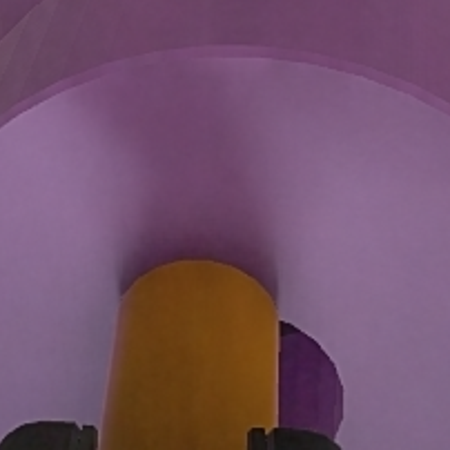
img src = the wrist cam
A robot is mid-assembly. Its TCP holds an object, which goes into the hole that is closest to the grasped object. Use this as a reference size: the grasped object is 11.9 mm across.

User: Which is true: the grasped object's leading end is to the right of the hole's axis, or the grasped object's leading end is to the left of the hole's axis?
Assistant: Left
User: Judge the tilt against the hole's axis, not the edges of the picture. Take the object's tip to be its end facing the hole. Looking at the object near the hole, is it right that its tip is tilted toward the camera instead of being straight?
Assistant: Yes
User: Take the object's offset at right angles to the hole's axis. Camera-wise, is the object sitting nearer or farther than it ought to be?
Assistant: nearer
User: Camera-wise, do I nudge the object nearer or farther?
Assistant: farther
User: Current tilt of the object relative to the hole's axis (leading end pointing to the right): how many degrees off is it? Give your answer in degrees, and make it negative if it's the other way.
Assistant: -3
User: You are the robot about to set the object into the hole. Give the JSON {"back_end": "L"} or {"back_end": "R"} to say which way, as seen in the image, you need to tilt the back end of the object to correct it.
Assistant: {"back_end": "L"}
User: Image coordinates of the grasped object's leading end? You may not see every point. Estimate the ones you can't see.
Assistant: (198, 314)
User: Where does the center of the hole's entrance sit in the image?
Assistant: (245, 399)
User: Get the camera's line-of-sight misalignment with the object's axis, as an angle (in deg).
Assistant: 43°
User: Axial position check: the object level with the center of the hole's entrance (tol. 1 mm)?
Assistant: Yes
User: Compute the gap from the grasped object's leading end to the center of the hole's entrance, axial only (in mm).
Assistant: 0.7 mm
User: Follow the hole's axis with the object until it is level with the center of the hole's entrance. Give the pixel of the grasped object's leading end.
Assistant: (199, 308)
